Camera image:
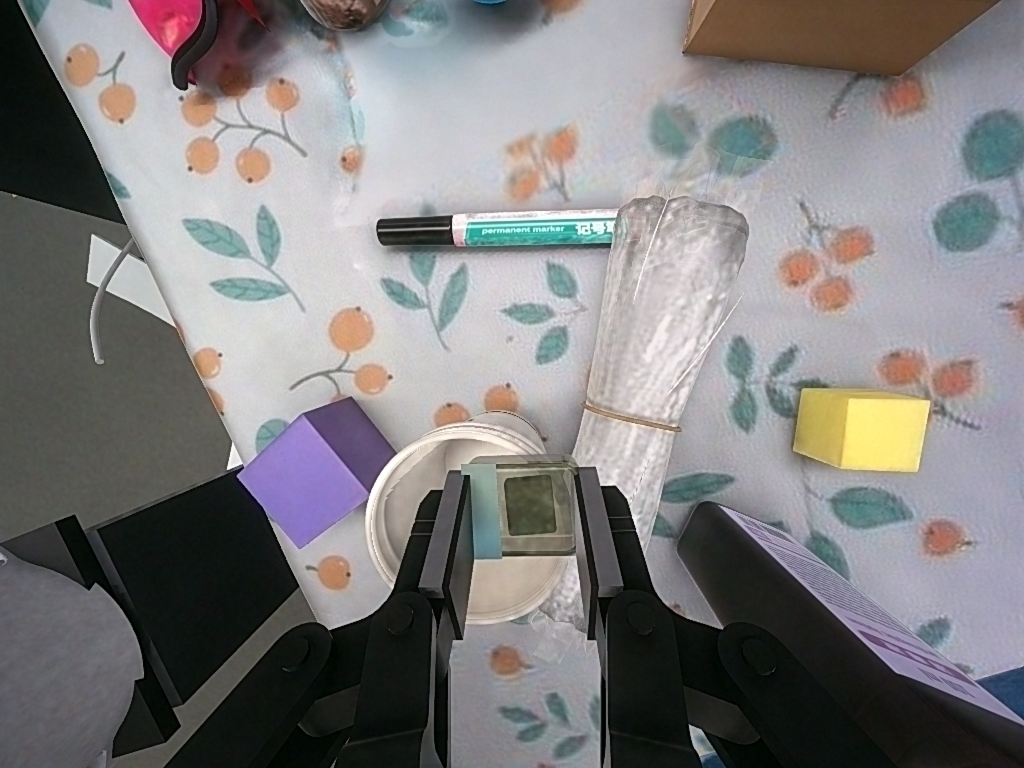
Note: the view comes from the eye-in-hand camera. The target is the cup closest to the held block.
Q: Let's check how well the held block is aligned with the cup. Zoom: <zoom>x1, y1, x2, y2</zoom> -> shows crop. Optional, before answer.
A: <zoom>210, 160, 720, 670</zoom>
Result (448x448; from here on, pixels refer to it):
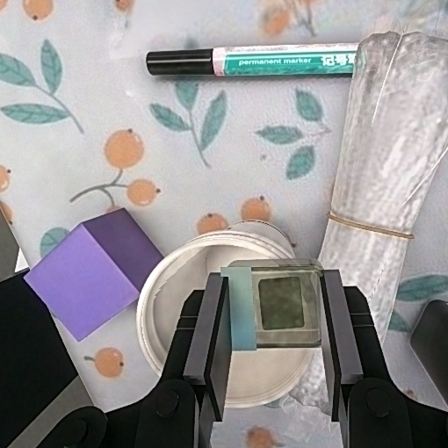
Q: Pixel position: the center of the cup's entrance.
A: (225, 327)
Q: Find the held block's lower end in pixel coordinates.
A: (276, 294)
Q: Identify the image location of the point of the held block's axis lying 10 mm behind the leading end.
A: (275, 304)
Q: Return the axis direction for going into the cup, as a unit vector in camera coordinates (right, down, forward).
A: [0.08, -0.12, 0.99]
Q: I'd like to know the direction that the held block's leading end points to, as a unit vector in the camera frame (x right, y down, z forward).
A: [0.07, -0.03, 1.00]
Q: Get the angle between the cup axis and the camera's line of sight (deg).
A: 30
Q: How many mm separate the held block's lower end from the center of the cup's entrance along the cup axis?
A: 12.7 mm
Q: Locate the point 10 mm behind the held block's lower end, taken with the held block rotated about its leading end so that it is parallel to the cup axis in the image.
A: (275, 306)
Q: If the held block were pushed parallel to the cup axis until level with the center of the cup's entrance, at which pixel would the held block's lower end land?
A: (277, 281)
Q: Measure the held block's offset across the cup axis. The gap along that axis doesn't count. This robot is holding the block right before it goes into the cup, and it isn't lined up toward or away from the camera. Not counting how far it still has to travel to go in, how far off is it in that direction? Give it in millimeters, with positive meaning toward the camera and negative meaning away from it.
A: +25.1 mm
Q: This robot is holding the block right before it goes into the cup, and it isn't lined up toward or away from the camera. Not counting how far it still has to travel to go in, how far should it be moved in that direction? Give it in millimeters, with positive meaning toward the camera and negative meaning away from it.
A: -25.1 mm
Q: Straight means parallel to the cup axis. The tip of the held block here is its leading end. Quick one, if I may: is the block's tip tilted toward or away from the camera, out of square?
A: Away
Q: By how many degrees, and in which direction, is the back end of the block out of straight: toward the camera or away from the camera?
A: 5°, toward the camera
